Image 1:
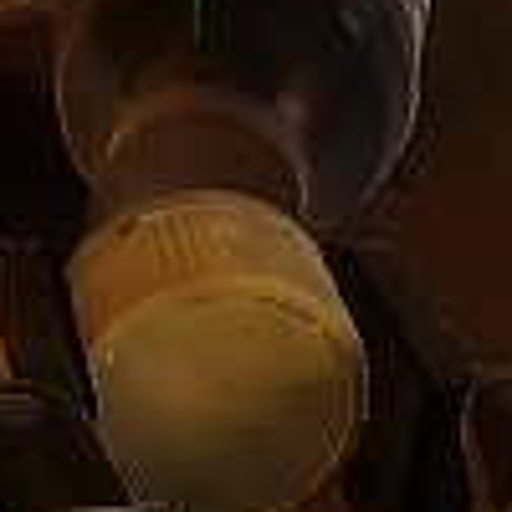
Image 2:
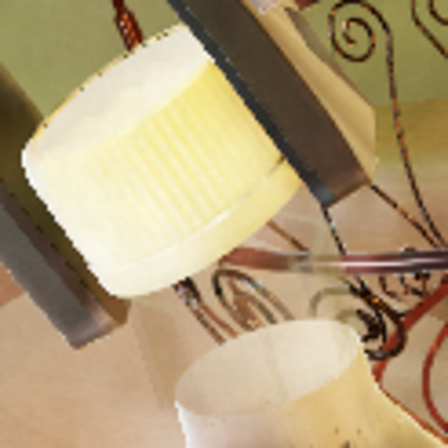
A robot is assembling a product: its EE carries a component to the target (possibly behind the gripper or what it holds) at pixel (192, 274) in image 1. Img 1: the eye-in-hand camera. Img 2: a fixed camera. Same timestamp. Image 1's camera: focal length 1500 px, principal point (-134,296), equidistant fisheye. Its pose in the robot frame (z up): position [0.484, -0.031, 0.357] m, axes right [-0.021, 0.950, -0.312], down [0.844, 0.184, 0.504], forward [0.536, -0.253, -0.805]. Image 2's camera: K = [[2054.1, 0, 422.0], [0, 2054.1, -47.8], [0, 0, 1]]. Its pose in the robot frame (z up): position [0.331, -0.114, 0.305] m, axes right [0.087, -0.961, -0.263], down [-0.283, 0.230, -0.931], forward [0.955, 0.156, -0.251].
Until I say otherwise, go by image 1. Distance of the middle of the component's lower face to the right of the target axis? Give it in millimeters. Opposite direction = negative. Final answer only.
1.4
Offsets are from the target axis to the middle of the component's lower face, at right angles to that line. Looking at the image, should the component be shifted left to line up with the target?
Yes
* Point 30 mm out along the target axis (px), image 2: (157,45)
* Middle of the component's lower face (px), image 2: (210,210)
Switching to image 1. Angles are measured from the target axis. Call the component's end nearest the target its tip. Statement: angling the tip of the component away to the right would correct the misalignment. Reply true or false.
true
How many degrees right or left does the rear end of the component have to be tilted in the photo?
15° left.
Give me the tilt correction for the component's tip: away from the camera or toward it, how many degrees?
Toward the camera, 6°
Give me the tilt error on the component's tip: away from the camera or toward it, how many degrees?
Away from the camera, 6°
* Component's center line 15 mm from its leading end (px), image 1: (212,395)
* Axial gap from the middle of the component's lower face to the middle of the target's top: 5.7 mm
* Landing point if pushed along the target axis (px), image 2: (222,250)
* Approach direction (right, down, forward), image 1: [0.31, -0.50, 0.81]
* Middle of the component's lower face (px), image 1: (191,326)
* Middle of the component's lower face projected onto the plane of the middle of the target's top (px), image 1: (198,300)
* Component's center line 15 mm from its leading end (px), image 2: (146,119)
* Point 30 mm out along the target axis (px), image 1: (151,425)
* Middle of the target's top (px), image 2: (226,259)
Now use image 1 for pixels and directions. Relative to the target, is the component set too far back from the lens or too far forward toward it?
Too far back from the lens, 3.3 mm.
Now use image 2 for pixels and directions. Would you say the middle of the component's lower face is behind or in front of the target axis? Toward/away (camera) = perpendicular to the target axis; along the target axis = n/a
Behind
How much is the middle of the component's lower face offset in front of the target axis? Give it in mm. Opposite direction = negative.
-3.5
